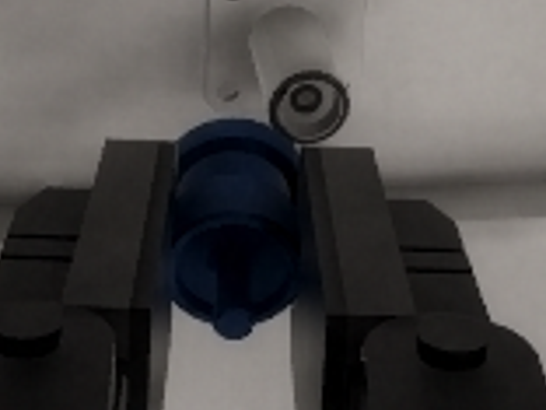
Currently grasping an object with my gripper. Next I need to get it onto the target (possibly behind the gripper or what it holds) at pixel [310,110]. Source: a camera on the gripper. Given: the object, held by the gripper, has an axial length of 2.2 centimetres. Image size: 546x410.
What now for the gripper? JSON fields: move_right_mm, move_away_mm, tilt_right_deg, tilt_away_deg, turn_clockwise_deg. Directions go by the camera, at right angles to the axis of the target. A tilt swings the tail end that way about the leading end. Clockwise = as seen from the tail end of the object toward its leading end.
{"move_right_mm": 9.2, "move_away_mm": -3.8, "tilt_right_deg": 8, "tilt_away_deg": -1, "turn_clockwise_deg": 0}
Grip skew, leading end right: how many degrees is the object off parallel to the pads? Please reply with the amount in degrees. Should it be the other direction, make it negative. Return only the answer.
0
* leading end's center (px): (233,175)
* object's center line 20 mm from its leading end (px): (230,308)
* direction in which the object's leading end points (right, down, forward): [-0.02, -0.41, 0.91]
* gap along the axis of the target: 0.19 cm
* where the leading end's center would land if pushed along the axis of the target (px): (231,165)
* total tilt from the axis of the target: 8°
